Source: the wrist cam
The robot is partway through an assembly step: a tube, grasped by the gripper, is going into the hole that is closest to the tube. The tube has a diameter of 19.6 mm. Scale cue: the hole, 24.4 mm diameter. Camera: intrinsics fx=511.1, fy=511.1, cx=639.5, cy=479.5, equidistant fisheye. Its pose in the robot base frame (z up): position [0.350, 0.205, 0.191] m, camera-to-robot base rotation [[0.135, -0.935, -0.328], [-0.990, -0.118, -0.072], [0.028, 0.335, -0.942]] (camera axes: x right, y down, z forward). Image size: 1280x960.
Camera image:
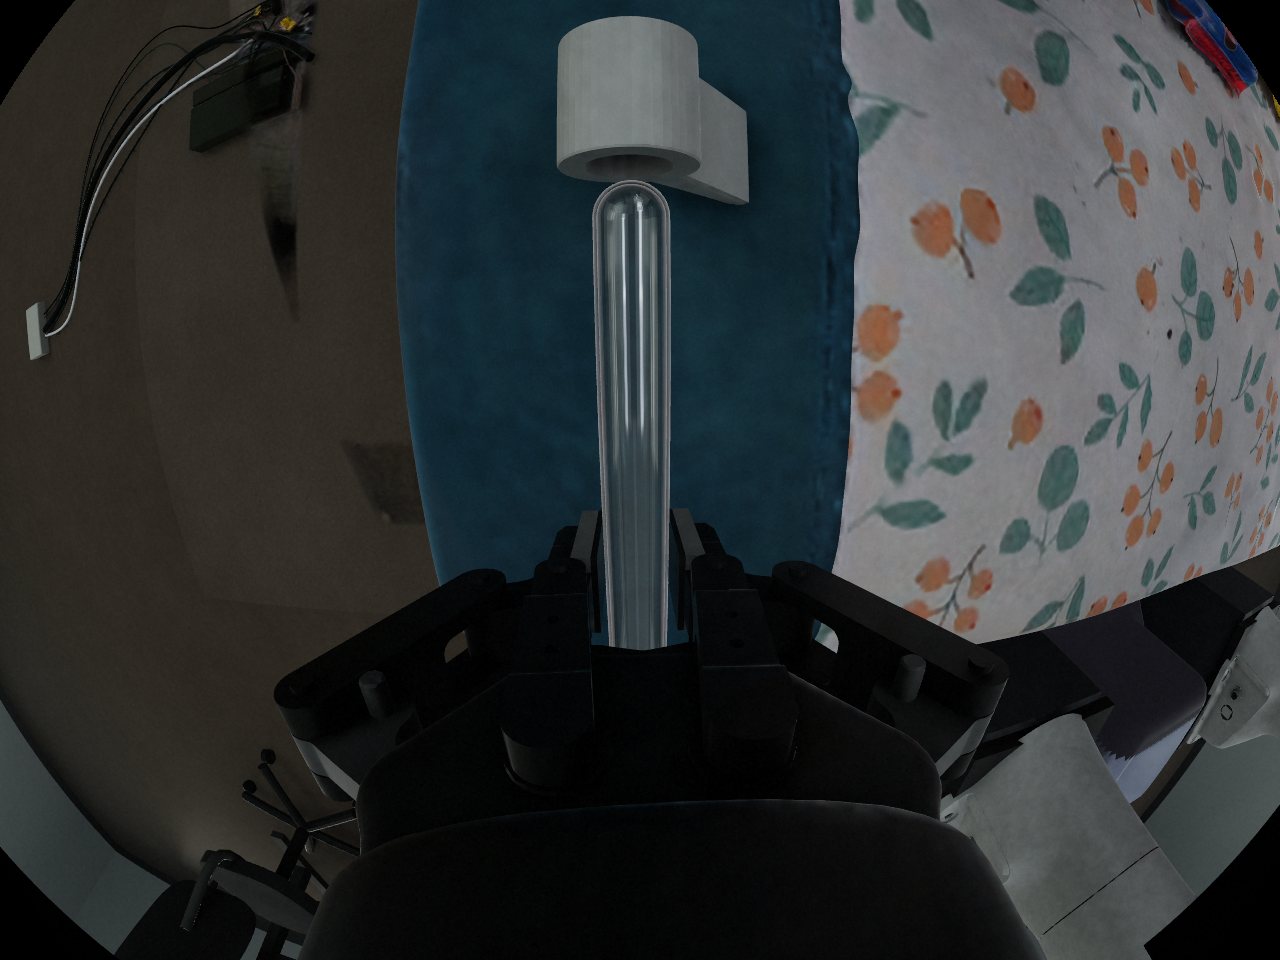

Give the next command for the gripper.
Tilt the tube's back end 3° towards the camera, pivoting on its leading end. Move the tube 8.0 mm away from the camera. Then slide it straight in.
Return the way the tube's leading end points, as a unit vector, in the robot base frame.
[0.99, 0.15, 0.05]
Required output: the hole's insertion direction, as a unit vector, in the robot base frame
[0.99, 0.15, 0.00]
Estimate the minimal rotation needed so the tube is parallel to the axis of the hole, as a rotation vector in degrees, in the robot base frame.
[0, 3, 0]
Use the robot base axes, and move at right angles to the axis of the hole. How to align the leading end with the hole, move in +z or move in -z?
-z
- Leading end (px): (630, 180)
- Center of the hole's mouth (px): (629, 166)
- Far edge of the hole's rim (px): (629, 177)
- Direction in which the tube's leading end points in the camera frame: [-0.01, -0.92, -0.38]
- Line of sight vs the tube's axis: 79°
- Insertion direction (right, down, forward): [-0.01, -0.94, -0.34]
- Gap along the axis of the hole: 6.1 mm
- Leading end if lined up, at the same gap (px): (629, 187)
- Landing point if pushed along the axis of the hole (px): (630, 158)
